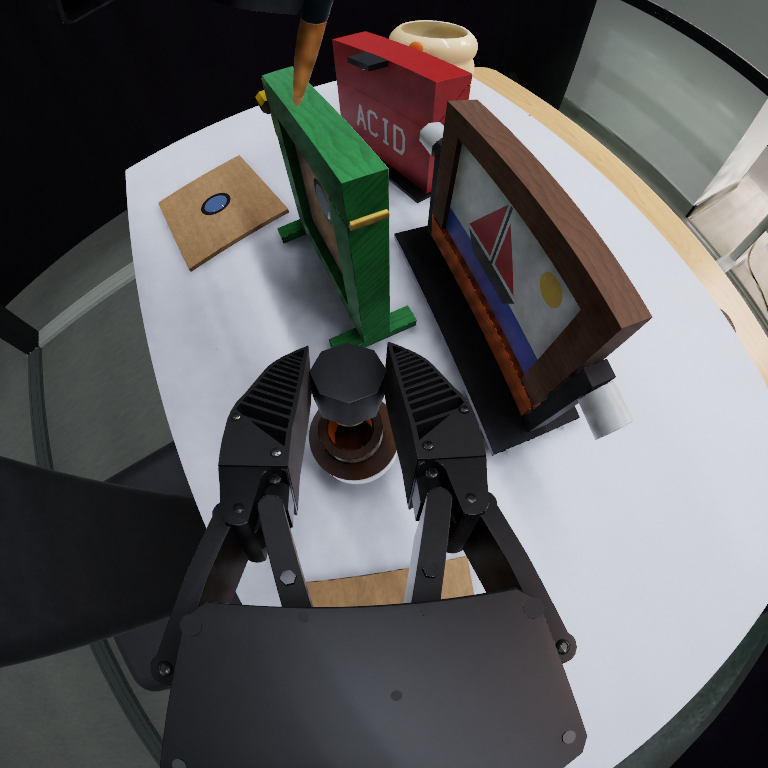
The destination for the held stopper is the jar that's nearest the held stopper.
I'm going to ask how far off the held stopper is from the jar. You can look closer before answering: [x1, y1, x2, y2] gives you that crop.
[300, 350, 430, 480]
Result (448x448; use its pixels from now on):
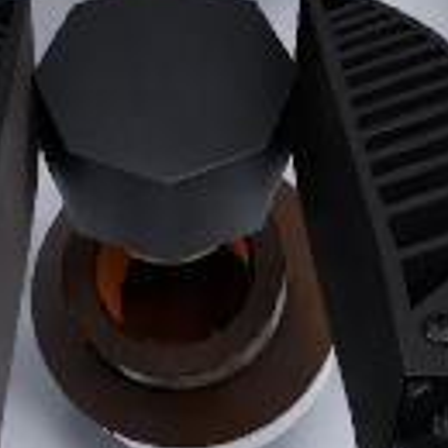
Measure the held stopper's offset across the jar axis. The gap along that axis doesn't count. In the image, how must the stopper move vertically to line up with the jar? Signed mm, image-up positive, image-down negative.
-4.0 mm
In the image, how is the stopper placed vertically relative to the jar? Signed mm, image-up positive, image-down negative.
+4.0 mm
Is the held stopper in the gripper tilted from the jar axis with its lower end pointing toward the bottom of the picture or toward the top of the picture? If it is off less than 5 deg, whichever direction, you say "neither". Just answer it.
Down
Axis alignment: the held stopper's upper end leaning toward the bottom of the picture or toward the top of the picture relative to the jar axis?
Up
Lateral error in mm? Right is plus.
1.6 mm
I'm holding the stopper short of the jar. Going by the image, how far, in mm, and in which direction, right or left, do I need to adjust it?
1.6 mm, left
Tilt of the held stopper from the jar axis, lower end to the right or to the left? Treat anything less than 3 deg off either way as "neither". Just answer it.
Left
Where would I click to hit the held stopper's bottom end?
(169, 204)
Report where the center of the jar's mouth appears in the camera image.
(171, 266)
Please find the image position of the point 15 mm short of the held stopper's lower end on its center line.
(167, 140)
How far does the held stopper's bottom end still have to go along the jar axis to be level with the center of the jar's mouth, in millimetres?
Unclear when looking along the axis: roughly 10 to 31 mm. A side view would help.
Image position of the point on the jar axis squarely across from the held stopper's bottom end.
(156, 233)
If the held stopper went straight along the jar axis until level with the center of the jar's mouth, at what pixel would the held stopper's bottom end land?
(183, 240)
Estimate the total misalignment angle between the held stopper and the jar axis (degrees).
18
